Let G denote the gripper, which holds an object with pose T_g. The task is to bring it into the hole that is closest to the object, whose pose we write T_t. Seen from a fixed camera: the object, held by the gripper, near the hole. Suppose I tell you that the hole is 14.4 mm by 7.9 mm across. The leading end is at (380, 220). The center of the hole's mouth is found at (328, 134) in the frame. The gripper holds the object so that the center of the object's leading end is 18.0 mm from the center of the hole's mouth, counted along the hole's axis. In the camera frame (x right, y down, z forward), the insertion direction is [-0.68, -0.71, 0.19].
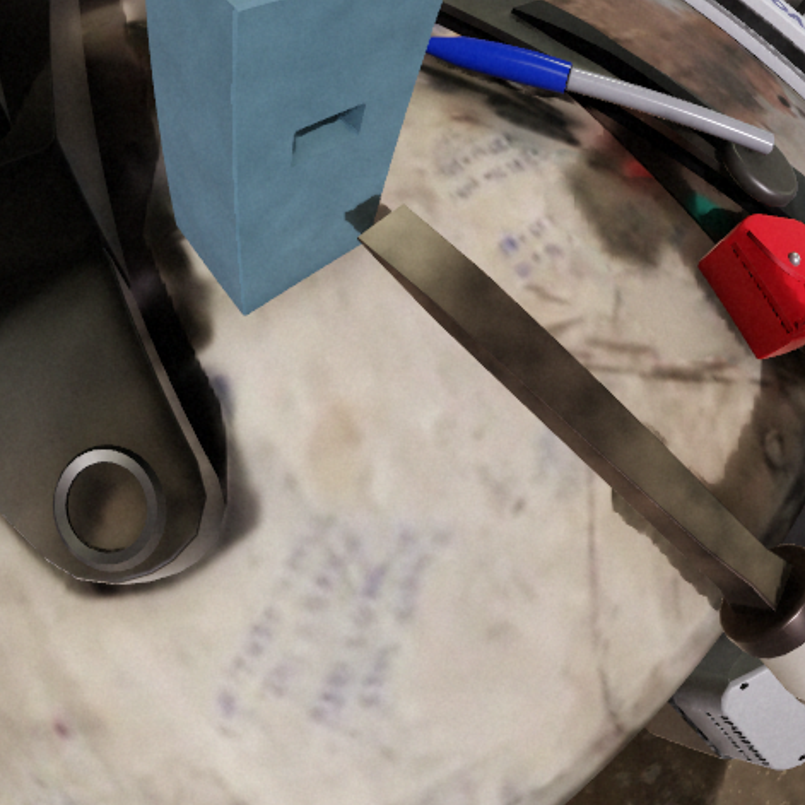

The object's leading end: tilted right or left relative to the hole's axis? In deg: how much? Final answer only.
2° left
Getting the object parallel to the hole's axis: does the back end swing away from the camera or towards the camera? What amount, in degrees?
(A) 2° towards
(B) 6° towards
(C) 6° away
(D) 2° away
B
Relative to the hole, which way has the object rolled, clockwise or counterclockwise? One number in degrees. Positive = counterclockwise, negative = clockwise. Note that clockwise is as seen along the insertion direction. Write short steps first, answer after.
Across its leading end, its midline runs from (357, 238) to (402, 204)
Matched to the hole, that would run from (357, 237) to (402, 205)
So it's rolled about 1° counterclockwise
Final answer: 1
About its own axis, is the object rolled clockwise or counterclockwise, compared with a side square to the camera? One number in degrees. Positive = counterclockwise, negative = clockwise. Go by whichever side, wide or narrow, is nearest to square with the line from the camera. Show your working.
Across its leading end, its midline runs from (357, 238) to (402, 204)
Square to the camera, that would run from (357, 245) to (403, 196)
So it's rolled about 34° clockwise
Final answer: -34
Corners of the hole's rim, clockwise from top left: (294, 132), (366, 102), (358, 136), (290, 167)
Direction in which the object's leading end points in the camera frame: [-0.72, -0.69, 0.08]
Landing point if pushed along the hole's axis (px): (309, 148)
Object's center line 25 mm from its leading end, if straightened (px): (498, 342)
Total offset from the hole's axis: 3.9 mm
